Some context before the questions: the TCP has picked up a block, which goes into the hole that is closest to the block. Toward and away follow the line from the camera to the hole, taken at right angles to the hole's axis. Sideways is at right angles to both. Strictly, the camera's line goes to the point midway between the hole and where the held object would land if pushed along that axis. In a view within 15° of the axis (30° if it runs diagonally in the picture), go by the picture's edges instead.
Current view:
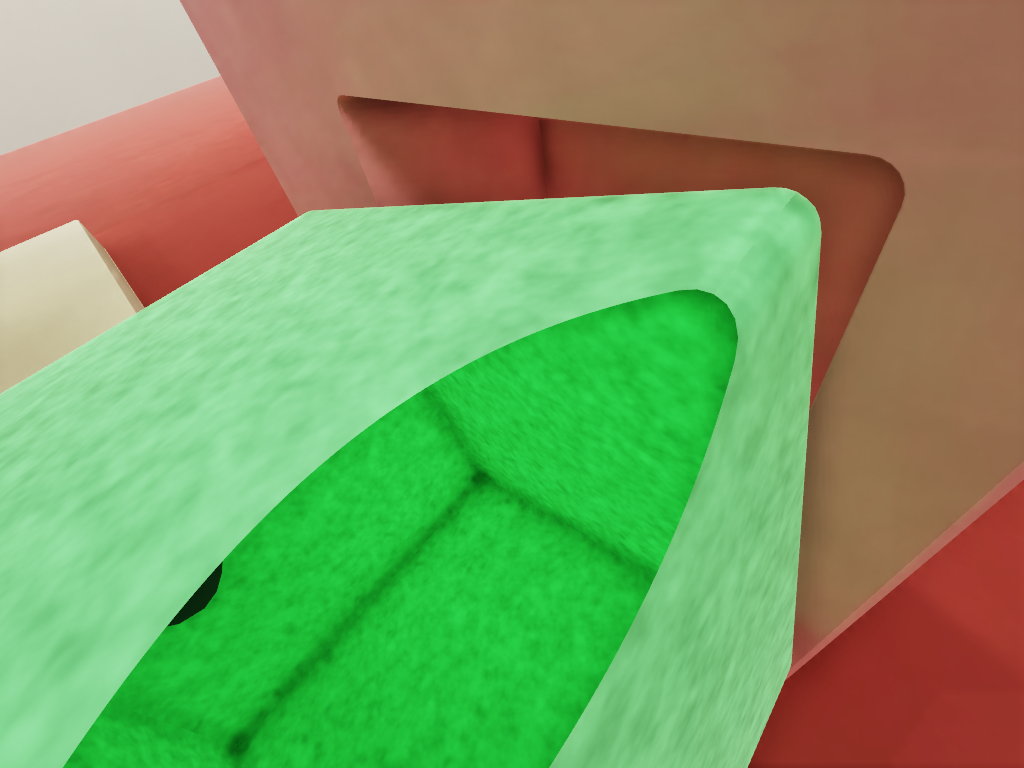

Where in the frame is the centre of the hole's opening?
[543, 360]

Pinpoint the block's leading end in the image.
[545, 420]

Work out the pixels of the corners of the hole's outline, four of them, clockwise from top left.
[332, 94], [922, 160], [726, 592], [459, 404]

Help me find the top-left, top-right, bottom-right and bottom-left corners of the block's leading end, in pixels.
[315, 205], [836, 168], [795, 656], [483, 473]

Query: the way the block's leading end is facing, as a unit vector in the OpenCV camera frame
[0.64, -0.65, 0.41]

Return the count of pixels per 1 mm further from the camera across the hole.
3.7

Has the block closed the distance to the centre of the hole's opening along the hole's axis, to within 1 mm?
No

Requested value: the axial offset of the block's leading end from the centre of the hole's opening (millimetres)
6 mm

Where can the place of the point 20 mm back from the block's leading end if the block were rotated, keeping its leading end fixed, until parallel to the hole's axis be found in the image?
[419, 542]

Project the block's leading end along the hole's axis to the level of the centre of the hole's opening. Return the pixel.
[574, 392]

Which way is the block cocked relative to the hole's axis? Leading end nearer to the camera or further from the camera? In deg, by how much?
Further, 1°

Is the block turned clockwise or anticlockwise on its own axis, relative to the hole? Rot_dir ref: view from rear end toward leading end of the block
Anticlockwise

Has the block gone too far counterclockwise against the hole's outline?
Yes

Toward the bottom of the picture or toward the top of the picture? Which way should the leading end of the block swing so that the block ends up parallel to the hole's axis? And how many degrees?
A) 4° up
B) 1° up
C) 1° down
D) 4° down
D

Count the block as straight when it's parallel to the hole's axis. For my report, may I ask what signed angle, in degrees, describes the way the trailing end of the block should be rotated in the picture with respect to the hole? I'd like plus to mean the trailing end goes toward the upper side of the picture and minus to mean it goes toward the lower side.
+4°
